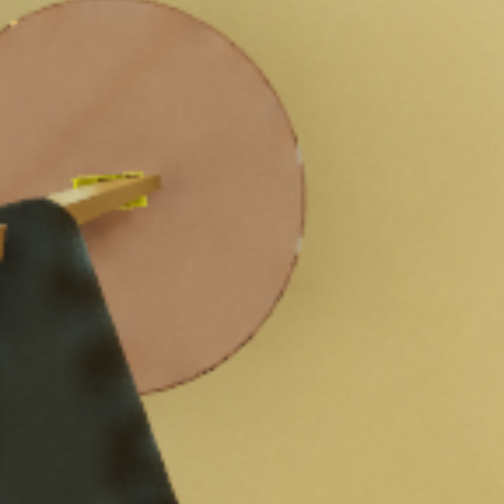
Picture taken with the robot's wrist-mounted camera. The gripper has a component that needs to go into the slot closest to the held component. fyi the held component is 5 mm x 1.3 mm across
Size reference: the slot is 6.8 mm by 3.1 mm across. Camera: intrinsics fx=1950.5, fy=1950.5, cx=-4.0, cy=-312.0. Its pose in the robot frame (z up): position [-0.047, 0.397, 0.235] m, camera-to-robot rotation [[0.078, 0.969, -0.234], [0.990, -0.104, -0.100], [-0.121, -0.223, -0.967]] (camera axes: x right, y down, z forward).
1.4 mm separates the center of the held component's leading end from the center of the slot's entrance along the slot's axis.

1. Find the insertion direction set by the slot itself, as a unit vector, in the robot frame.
[0.00, 0.00, -1.00]
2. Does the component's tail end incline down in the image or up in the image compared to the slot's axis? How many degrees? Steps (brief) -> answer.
Leading end at (137, 182)
50 mm back along its center line: (97, 196)
If it were straight, that would be at (105, 196)
The difference has a component of 0.2 px up in the image
At about 13.09 px/mm, that's 0.2 / 13.09 = 0.0 mm
Its tail end leans asin(0.0 / 50) = 0° that way
Answer: 0 degrees
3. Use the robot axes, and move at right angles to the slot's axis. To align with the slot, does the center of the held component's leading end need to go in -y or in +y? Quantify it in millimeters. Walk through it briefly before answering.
Move right ≈ -3.1 mm, along [0.08, 1.00, 0.00]
Move down in the image ≈ 1.0 mm, along [1.00, -0.08, 0.00]
y: -3.1 × 1.0 + 1.0 × -0.08 = -3.2 mm
Answer: -y, 3.2 mm
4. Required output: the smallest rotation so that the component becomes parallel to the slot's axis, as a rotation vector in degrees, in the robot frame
[-1, 0, 0]
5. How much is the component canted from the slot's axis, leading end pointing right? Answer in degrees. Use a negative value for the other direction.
1
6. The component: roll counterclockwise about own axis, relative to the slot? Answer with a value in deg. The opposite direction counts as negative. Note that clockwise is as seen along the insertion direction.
1
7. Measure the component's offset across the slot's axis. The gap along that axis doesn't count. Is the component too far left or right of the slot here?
right
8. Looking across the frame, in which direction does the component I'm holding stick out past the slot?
To the right.
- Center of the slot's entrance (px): (109, 192)
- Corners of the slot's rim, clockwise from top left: (75, 179), (140, 174), (142, 205), (77, 210)
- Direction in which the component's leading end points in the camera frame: [0.13, 0.22, 0.97]
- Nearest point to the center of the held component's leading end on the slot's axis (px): (108, 192)
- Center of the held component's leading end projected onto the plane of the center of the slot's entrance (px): (138, 182)
